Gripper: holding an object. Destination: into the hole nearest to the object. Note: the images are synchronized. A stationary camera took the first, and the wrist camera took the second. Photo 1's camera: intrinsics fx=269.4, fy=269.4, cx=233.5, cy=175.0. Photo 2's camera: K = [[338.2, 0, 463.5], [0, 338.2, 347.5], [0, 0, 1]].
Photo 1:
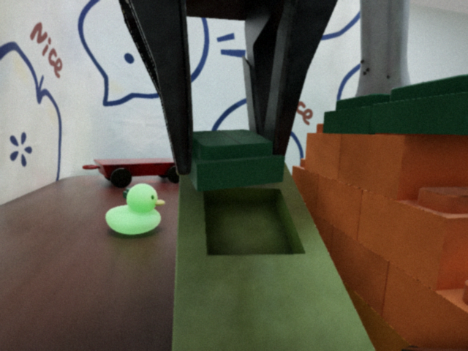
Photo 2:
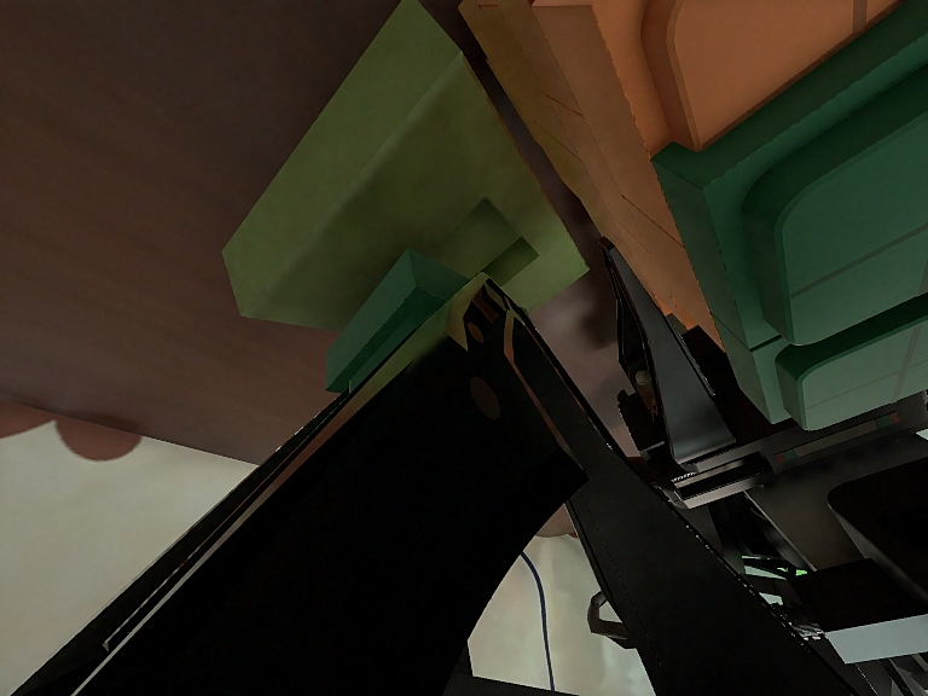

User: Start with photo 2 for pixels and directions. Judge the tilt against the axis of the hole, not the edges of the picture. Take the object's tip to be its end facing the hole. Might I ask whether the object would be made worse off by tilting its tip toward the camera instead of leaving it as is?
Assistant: No
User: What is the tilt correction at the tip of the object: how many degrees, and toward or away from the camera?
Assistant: 15° toward the camera
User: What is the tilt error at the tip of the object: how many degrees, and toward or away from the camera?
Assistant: 15° away from the camera
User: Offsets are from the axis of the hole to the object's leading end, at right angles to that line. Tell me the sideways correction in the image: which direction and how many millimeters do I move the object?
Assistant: Right, 13 mm
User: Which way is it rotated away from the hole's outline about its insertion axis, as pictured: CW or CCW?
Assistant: CCW
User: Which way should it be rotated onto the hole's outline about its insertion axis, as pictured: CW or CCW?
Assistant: CW
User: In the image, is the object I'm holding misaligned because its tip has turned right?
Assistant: Yes
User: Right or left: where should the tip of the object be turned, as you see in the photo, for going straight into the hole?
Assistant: left
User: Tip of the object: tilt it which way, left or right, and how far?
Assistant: 11° to the left
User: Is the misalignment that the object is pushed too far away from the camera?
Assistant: No
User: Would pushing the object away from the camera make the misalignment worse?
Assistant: No
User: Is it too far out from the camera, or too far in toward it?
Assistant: Too far in toward the camera, 9 mm.
